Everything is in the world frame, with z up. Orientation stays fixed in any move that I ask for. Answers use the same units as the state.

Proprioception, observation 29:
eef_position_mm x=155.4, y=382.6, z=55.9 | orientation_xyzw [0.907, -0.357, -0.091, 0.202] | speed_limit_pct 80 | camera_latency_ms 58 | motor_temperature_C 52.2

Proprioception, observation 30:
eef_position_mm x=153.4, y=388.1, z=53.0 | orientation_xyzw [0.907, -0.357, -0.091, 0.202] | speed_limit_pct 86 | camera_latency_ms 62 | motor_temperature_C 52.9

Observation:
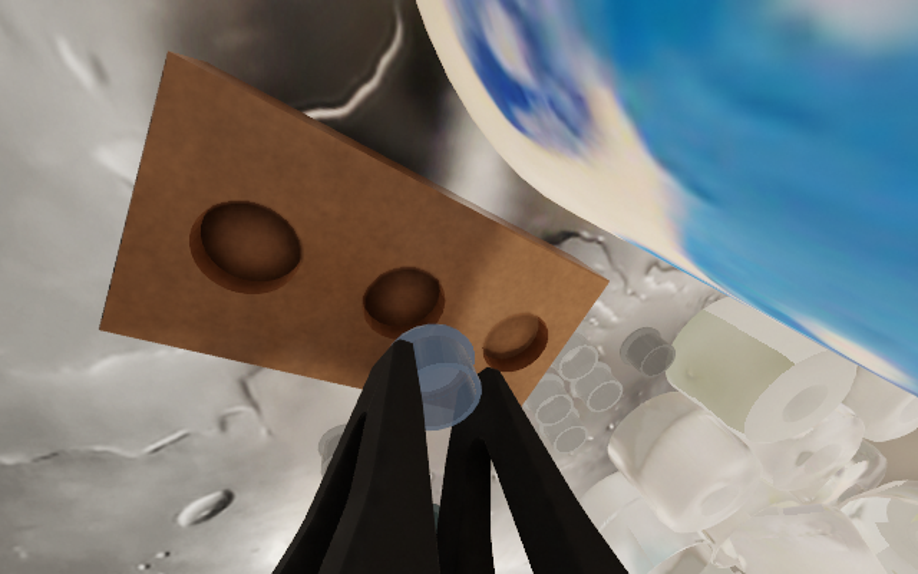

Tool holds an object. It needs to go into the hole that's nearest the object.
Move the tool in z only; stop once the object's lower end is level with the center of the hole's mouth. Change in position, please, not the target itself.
x=0.0, y=0.0, z=-24.9

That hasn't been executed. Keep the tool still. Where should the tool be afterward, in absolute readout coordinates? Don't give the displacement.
x=153.4, y=388.1, z=53.0

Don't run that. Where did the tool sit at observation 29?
x=155.4, y=382.6, z=55.9

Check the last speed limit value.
86%
